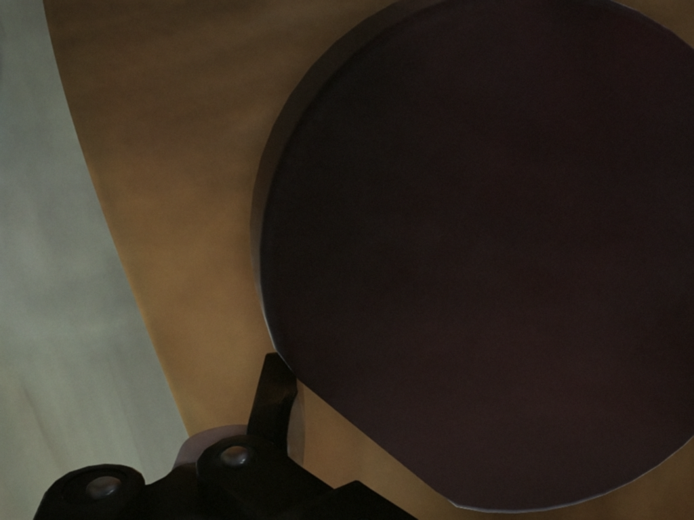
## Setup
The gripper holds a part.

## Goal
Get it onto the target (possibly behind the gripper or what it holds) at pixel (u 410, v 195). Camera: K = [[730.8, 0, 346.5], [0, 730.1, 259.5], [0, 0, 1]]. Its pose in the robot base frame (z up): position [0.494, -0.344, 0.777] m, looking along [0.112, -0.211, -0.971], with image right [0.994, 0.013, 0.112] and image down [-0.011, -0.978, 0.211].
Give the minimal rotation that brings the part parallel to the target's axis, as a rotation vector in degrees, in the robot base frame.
[-5, 5, 0]
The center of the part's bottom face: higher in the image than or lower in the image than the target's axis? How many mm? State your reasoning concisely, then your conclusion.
Leading end at (486, 247), target at (410, 195)
Gap along the axis ≈ 33.5 mm
Pushed straight on, it lands at (446, 221)
Its miss has a component of 26.5 px toward the bottom of the picture
Scale that way ≈ 4.06 px/mm
Offset = 26.5 / 4.06 = 6.5 mm
Answer: lower, 6.5 mm
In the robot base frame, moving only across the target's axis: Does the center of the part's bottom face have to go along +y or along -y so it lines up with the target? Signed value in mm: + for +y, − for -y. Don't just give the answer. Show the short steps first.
Move right ≈ -9.2 mm, along [1.00, 0.01, 0.00]
Move toward the bottom of the picture ≈ -6.5 mm, along [0.01, -1.00, 0.00]
y: -9.2 × 0.01 + -6.5 × -1.0 = 6.4 mm
Answer: 6.4
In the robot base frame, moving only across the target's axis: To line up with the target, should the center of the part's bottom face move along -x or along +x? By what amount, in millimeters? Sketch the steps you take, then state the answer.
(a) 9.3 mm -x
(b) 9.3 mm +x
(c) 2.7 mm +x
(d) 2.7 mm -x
Move right ≈ -9.2 mm, along [1.00, 0.01, 0.00]
Move toward the bottom of the picture ≈ -6.5 mm, along [0.01, -1.00, 0.00]
x: -9.2 × 1.0 + -6.5 × 0.01 = -9.3 mm
Answer: a
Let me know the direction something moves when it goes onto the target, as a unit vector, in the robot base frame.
[0.00, 0.00, -1.00]
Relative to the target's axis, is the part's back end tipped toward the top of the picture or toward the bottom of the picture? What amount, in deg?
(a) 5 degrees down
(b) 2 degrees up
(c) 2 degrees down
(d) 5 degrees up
a
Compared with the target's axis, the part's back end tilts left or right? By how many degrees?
left, 5 degrees
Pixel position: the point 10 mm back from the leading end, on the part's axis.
(498, 262)
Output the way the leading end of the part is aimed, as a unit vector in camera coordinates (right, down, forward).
[-0.03, -0.30, 0.95]
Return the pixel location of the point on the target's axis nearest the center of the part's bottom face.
(443, 216)
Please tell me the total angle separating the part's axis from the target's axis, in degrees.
7 degrees
